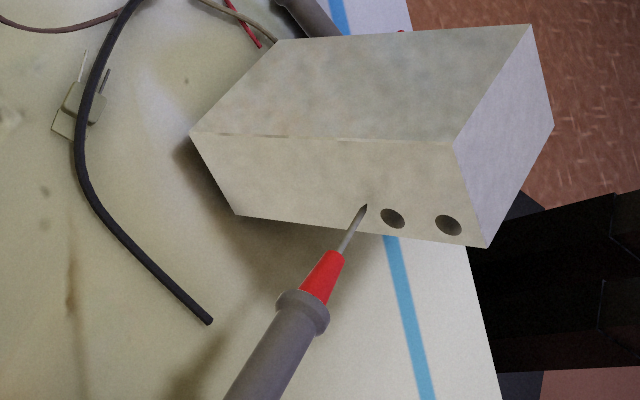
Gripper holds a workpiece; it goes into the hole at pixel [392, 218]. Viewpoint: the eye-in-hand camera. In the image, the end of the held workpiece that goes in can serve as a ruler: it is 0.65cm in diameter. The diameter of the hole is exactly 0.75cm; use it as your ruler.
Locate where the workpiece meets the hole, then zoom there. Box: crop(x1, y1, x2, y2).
crop(280, 150, 420, 290)
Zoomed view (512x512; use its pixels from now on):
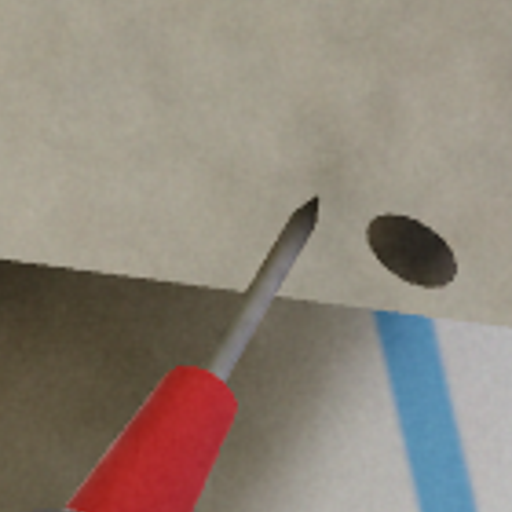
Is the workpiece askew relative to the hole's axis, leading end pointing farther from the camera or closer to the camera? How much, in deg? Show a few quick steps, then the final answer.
Leading end at (319, 194)
30 mm back along its center line: (153, 473)
If it were straight, that would be at (113, 484)
The difference has a component of 27.9 px closer to the camera
At about 6.99 px/mm, that's 27.9 / 6.99 = 4.0 mm
Its rear end leans asin(4.0 / 30) = 8° that way, so its leading end points farther from the camera
Final answer: farther, 8°
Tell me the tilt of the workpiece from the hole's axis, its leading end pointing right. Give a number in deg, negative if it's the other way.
-3
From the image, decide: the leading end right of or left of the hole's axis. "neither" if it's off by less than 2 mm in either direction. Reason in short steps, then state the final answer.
Leading end at (319, 194), hole at (411, 251)
Gap along the axis ≈ 0.1 mm
Pushed straight in, it lands at (319, 193)
Its miss has a component of 108.5 px left
Scale that way ≈ 13.43 px/mm
Offset = 108.5 / 13.43 = 8.1 mm
Final answer: left
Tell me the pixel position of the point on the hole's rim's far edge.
(394, 274)
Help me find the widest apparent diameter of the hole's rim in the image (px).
101 px
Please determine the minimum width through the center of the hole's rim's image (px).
58 px
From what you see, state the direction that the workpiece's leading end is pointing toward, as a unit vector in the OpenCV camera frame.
[0.42, -0.63, 0.66]
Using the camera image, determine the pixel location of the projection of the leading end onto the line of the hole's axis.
(410, 252)
